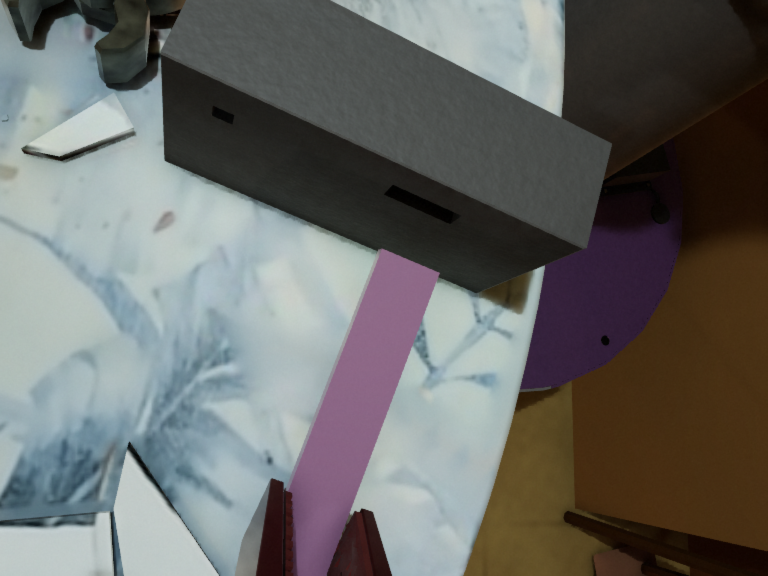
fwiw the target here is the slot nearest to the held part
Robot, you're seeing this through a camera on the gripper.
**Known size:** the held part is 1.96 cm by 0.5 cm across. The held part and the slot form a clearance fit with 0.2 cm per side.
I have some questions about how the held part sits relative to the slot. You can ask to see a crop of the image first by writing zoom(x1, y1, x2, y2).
zoom(190, 90, 600, 500)
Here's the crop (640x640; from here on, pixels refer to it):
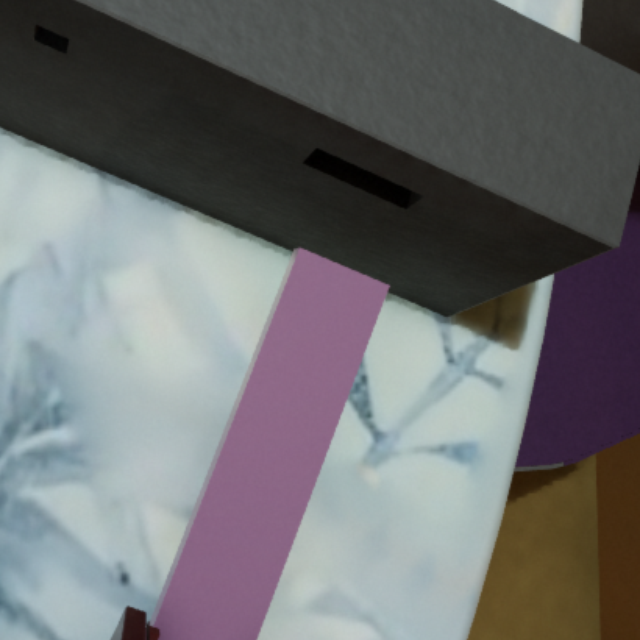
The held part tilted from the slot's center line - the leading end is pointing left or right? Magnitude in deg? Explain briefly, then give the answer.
Leading end at x=341, y=267
50 mm back along its center line: x=250, y=508
If it were straight, that would be at x=261, y=512
The difference has a component of 12.1 px left
At about 5.33 px/mm, that's 12.1 / 5.33 = 2.3 mm
Its back end leans asin(2.3 / 50) = 3° that way, so its leading end points right
Answer: Right, 3 degrees
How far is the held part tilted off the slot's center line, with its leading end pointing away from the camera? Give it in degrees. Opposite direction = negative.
-11
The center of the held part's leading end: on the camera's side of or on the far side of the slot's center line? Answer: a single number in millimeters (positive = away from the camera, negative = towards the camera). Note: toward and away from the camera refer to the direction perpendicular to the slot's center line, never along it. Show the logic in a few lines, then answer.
Leading end at x=341, y=267, slot at x=362, y=179
Gap along the axis ≈ 17.8 mm
Pushed straight in, it lands at x=367, y=188
Its miss has a component of 6.9 px away from the camera
Scale that way ≈ 2.07 px/mm
Offset = 6.9 / 2.07 = 3.3 mm
Answer: 3.3
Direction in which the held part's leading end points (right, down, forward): [0.36, -0.93, 0.10]
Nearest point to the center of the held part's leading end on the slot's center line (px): x=336, y=259
